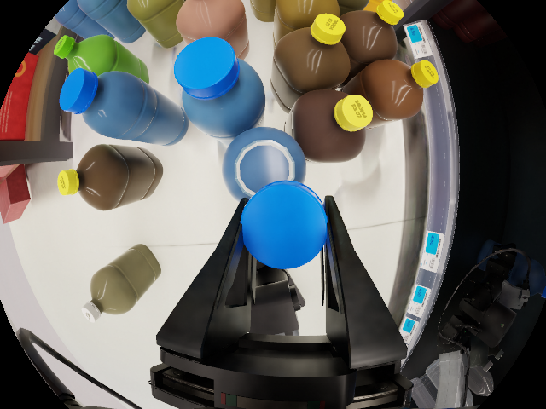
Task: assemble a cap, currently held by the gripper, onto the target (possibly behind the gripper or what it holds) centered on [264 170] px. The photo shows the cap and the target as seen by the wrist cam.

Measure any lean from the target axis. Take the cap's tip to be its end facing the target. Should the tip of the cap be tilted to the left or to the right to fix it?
The tip should be tilted to the left.
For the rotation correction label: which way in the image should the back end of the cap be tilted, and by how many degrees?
Right, 11°
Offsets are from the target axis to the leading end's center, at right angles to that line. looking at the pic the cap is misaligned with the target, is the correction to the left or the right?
to the left
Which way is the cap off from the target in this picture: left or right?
right
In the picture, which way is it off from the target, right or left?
right
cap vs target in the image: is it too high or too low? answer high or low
low
